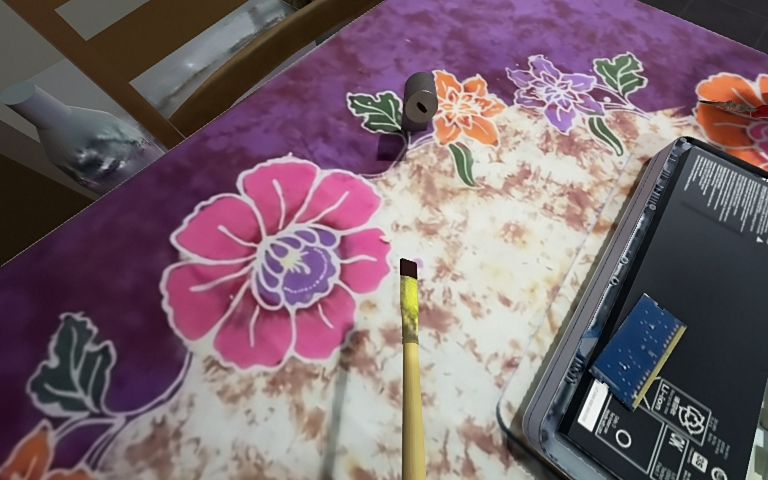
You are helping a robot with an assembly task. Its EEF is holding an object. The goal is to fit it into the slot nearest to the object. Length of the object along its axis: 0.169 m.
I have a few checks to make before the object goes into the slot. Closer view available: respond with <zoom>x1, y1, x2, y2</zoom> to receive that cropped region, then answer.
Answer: <zoom>240, 30, 530, 320</zoom>
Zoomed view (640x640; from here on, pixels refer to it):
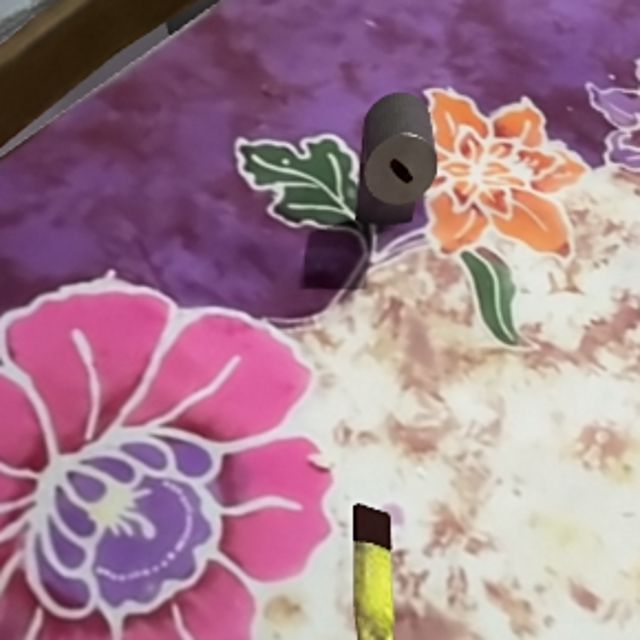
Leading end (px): (371, 508)
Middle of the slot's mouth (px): (400, 171)
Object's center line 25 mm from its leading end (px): (374, 613)
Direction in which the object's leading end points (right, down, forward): [0.03, -0.83, 0.55]
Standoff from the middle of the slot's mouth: 139 mm
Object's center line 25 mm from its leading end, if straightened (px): (374, 613)
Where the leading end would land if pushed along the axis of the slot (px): (361, 171)
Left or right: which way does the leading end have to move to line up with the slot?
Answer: Right
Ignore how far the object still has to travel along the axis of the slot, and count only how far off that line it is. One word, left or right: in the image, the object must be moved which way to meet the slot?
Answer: right
